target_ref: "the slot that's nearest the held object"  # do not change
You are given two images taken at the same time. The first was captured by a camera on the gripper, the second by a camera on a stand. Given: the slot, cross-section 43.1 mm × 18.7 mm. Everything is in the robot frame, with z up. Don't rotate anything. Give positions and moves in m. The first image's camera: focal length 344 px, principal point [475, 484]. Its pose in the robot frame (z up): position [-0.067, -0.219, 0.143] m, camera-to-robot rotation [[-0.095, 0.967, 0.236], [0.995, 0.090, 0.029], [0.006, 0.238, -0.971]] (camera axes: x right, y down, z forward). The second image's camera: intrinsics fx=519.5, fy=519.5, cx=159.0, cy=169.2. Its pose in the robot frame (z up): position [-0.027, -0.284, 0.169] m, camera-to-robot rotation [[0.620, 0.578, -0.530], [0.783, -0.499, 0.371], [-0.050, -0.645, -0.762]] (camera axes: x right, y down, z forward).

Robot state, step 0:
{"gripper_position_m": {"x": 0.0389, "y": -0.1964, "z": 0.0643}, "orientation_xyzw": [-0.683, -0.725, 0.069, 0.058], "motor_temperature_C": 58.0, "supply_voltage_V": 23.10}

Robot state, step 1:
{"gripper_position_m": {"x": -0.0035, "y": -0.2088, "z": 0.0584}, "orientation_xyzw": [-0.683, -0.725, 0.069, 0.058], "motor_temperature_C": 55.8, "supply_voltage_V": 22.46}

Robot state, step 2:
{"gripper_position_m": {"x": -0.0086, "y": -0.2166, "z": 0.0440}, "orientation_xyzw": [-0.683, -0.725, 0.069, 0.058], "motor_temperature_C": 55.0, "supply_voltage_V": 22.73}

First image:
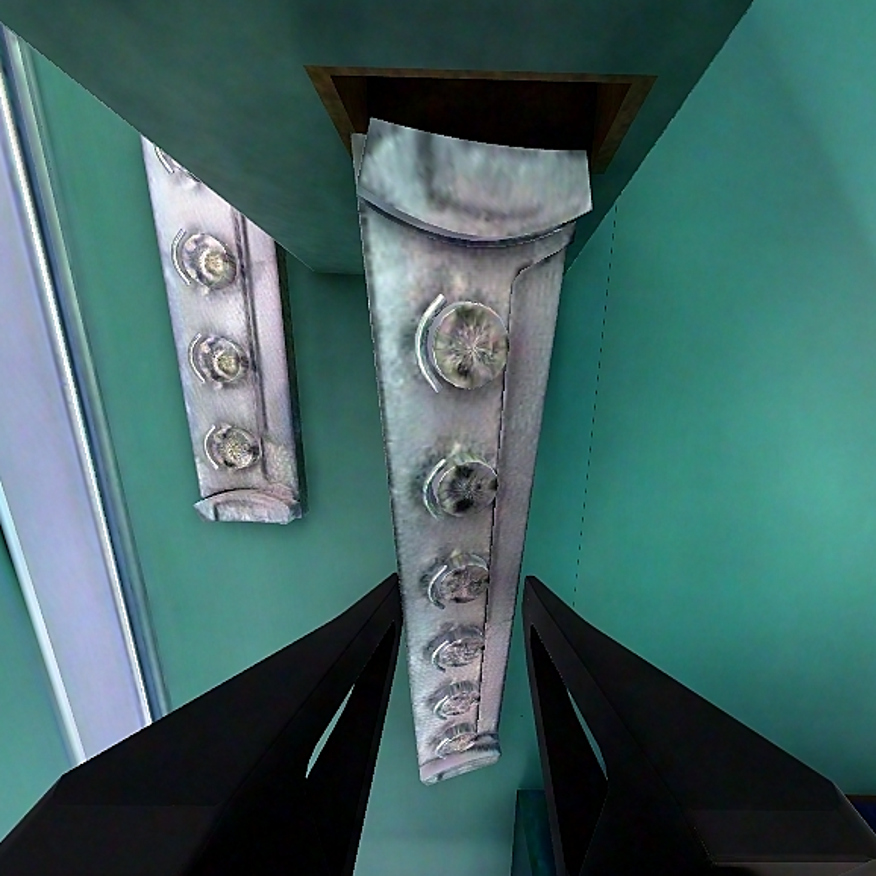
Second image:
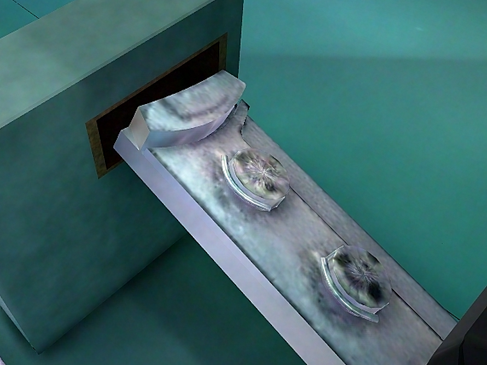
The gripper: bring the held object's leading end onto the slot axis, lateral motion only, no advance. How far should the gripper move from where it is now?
{"x": -0.0001, "y": 0.0008, "z": -0.0037}

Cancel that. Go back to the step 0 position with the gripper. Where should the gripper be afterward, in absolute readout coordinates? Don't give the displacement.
{"x": 0.0389, "y": -0.1964, "z": 0.0643}

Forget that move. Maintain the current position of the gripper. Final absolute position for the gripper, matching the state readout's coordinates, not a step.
{"x": -0.0086, "y": -0.2166, "z": 0.0440}
